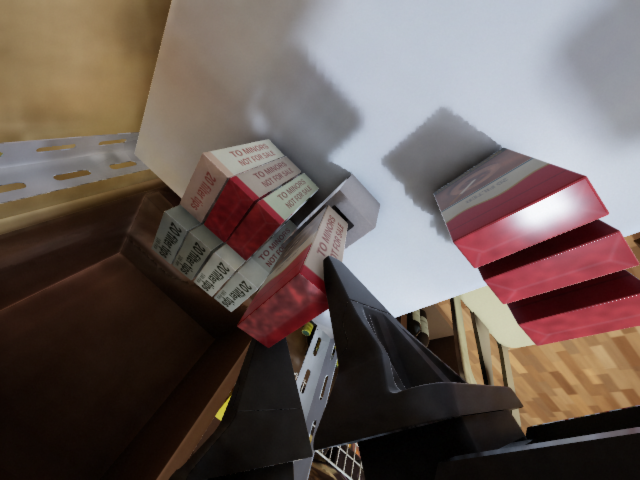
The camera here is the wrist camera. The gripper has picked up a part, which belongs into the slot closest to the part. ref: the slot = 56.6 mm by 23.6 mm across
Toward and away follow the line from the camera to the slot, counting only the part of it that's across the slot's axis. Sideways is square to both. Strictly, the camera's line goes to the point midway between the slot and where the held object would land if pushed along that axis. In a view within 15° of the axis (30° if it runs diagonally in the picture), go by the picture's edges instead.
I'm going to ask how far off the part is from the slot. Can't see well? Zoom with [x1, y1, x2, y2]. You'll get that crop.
[200, 160, 380, 340]
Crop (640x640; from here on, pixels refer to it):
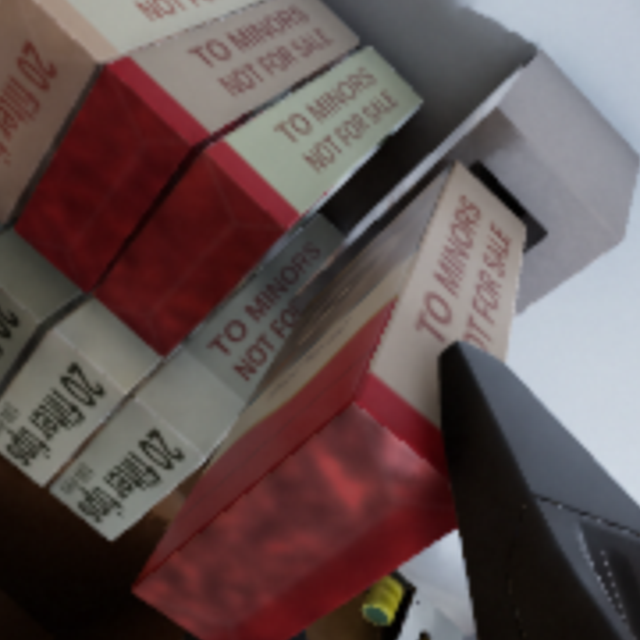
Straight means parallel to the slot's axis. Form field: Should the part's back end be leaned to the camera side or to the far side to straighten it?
The back end should be leaned 6° to the far side.
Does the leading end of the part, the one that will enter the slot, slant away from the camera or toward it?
away
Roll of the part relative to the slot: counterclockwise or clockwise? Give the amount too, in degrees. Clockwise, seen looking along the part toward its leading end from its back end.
Counterclockwise, 1 degree
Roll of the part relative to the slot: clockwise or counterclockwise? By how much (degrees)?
Counterclockwise, 1 degree
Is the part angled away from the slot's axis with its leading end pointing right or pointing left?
Left
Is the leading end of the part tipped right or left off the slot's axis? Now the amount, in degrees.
Left, 6 degrees
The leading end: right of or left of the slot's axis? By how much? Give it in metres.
Left, 0.0040 m
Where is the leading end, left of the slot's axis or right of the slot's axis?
Left
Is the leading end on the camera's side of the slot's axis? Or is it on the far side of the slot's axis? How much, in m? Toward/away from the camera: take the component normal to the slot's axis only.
Camera's side, 0.0002 m
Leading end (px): [410, 268]
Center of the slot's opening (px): [432, 265]
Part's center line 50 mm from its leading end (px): [358, 393]
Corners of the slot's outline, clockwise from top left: [332, 291], [477, 158], [550, 233], [395, 352]
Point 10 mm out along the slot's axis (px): [420, 285]
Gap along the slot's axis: 0.0066 m
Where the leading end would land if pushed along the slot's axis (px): [419, 255]
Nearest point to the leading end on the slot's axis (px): [424, 278]
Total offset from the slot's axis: 0.0040 m
